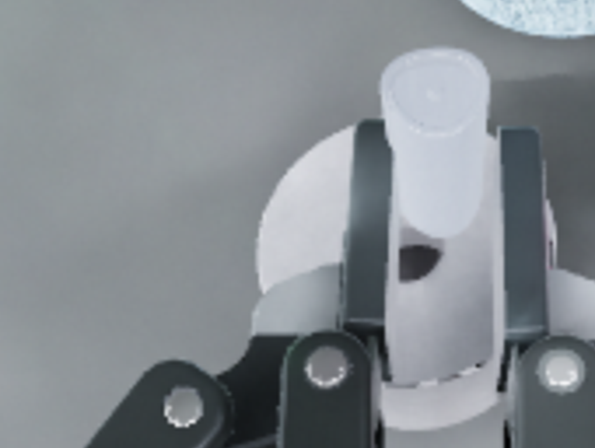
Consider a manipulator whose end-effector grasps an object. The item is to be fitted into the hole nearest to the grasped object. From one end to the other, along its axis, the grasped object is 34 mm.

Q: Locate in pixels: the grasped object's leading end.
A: (439, 197)

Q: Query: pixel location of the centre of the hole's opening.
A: (404, 240)

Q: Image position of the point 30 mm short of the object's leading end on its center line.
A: (436, 104)

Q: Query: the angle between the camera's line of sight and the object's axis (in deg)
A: 27 degrees

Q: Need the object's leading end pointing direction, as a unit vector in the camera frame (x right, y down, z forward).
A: [0.01, 0.43, 0.90]

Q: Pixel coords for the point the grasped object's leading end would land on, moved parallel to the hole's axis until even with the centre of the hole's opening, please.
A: (444, 246)

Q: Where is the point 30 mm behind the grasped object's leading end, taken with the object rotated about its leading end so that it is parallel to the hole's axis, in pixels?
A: (429, 100)

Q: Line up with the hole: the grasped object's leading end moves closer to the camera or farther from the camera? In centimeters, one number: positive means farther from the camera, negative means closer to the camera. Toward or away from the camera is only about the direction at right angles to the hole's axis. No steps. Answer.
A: +0.26

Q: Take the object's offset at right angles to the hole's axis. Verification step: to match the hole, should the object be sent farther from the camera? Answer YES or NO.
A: YES

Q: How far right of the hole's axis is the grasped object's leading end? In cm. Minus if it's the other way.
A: +0.76

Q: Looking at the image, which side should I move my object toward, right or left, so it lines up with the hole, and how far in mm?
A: Left, 7.6 mm
